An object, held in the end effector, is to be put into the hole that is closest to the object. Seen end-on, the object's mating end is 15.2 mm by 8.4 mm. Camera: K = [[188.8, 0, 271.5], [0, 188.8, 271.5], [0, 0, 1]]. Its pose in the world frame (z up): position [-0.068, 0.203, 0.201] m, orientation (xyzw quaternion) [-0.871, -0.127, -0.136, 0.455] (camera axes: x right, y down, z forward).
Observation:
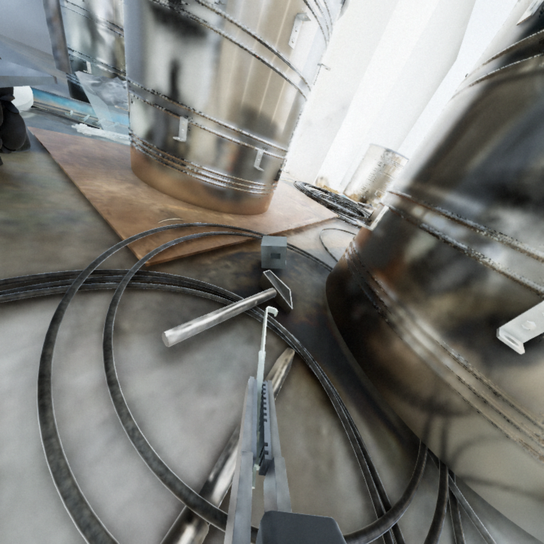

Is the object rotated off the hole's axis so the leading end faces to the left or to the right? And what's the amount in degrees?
1 degree left

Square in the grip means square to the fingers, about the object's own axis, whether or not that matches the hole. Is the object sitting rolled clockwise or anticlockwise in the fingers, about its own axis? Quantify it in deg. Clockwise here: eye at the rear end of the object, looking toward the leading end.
Can't tell exactly from this view: probably between 10 degrees clockwise and 23 degrees anticlockwise. I'd look again from closer, or from another side.

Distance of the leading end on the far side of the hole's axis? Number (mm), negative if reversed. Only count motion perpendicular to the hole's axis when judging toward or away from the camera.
-1.8

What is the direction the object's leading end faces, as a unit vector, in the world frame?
[-0.04, 1.00, -0.08]

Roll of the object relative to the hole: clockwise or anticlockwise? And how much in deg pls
Hard to tell from this view: probably between 47 degrees clockwise and 14 degrees clockwise. A closer look or another angle would help.

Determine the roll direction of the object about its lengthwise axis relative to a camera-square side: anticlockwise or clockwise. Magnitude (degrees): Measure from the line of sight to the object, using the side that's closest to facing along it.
Can't tell exactly from this view: somewhere between 20 degrees clockwise and 12 degrees anticlockwise. I'd look again from closer, or from another side.

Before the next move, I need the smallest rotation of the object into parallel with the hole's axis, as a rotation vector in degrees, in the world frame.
[4, 0, 0]

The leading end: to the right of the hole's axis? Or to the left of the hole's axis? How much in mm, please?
0.5 mm right

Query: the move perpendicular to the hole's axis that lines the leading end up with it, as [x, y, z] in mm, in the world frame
[0.0, 0.0, -1.9]

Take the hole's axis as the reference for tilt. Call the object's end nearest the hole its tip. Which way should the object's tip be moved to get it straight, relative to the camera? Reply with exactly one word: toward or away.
toward

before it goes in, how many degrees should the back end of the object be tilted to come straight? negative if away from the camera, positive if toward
-4°

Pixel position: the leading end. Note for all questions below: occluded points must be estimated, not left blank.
(271, 309)

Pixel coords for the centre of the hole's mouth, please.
(275, 256)

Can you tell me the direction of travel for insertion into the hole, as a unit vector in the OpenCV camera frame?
[0.06, -0.57, 0.82]

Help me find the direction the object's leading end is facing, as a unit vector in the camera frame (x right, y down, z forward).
[0.03, -0.51, 0.86]

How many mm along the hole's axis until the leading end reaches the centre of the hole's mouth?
Can't tell exactly at this size: roughly 110 to 146 mm. A closer look would settle it.

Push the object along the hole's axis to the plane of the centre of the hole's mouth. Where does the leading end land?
(275, 255)

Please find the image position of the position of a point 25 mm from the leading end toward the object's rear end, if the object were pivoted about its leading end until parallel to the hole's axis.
(269, 325)

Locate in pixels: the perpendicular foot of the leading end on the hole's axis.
(270, 310)
